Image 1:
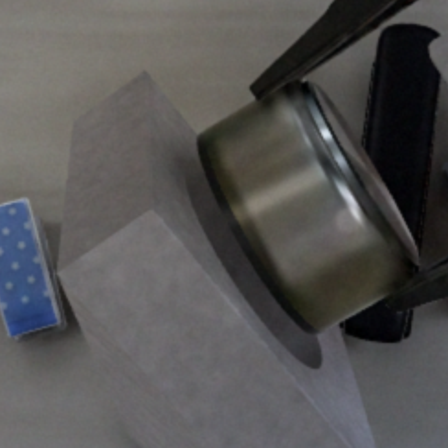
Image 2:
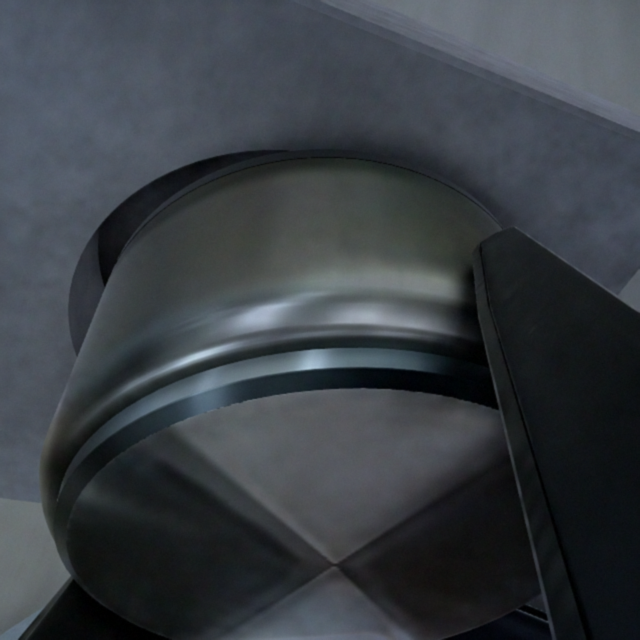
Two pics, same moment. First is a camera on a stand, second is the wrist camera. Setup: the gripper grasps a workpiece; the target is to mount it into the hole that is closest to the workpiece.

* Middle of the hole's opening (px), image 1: [254, 265]
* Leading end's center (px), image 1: [259, 232]
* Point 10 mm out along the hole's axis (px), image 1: [281, 247]
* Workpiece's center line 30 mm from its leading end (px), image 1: [343, 183]
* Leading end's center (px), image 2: [319, 346]
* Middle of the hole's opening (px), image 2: [276, 341]
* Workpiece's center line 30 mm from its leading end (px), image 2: [330, 503]
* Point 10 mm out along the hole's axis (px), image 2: [278, 378]
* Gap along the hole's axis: 6.4 mm
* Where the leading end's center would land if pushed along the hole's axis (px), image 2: [316, 323]
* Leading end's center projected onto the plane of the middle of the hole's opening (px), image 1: [242, 243]

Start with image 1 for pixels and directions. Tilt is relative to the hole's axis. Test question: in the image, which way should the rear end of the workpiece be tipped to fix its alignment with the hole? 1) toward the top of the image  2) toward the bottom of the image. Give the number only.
1

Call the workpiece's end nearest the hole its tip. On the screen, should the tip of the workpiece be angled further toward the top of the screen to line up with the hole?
No

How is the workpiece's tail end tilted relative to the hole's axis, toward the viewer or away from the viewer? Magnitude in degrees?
0°

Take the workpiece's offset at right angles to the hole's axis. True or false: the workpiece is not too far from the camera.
False

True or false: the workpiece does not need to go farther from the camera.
True

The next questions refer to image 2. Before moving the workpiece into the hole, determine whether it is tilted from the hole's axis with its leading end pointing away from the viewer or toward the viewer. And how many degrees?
Toward, 3°

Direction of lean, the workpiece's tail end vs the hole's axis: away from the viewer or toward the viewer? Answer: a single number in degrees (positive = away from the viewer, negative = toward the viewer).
3

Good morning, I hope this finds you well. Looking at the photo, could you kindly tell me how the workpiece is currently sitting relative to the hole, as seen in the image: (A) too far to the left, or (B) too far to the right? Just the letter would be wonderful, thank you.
B

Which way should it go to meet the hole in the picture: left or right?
Left

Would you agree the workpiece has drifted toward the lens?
Yes
